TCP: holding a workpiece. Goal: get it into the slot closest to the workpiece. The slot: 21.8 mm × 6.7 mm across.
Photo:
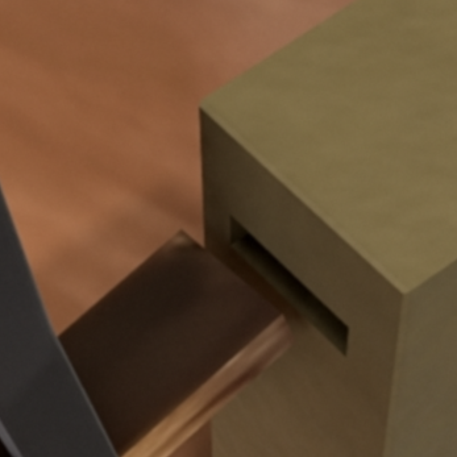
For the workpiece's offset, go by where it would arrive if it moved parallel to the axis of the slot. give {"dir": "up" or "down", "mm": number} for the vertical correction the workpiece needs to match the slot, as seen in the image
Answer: {"dir": "down", "mm": 3.5}
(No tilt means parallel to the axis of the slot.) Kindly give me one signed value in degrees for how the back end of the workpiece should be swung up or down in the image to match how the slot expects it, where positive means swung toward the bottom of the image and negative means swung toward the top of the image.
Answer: -7°
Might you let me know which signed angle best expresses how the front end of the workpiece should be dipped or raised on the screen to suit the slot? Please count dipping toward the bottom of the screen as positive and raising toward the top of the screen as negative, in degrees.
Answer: +7°
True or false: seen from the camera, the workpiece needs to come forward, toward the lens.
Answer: True
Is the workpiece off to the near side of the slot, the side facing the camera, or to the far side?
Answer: far
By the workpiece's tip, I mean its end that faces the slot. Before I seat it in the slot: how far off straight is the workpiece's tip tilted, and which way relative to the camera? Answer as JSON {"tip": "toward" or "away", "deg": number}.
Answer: {"tip": "toward", "deg": 8}
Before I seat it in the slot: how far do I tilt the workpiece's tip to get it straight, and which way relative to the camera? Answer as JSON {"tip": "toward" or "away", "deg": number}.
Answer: {"tip": "away", "deg": 8}
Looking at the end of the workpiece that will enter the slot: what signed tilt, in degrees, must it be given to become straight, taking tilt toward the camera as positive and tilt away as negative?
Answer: -8°
